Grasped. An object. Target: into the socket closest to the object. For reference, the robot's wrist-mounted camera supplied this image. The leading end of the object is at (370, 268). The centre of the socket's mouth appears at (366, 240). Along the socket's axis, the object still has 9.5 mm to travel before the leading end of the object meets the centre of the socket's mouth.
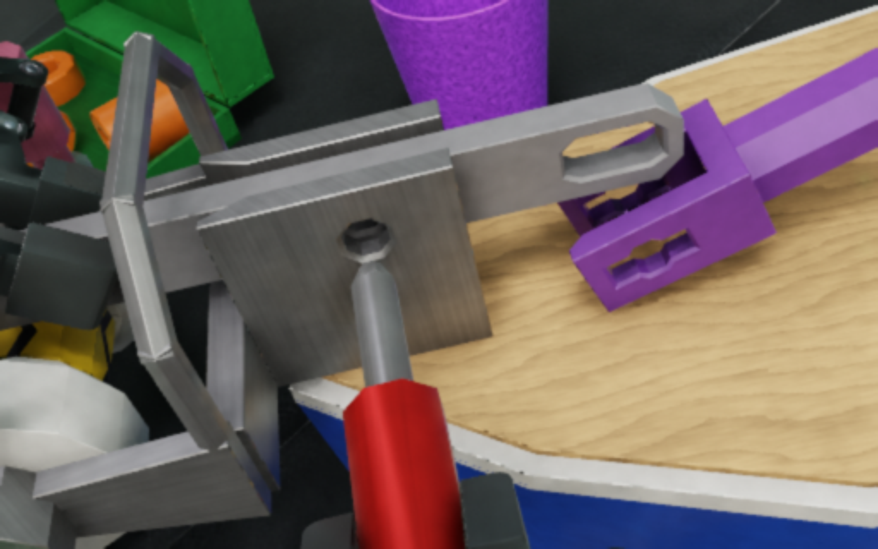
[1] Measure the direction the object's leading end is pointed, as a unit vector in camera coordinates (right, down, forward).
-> [-0.16, -0.71, 0.68]
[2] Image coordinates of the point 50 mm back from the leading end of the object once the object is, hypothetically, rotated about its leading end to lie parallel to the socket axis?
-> (398, 496)
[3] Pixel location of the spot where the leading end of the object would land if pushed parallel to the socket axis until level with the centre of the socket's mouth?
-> (366, 234)
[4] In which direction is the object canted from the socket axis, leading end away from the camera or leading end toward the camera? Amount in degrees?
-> toward, 1°
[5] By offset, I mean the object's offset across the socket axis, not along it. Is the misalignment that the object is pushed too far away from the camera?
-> No
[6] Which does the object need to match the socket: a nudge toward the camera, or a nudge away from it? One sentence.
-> It needs a nudge away from the camera.
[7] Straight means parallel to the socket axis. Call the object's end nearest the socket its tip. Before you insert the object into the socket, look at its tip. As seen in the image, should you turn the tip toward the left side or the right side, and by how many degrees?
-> The right side, 2 degrees
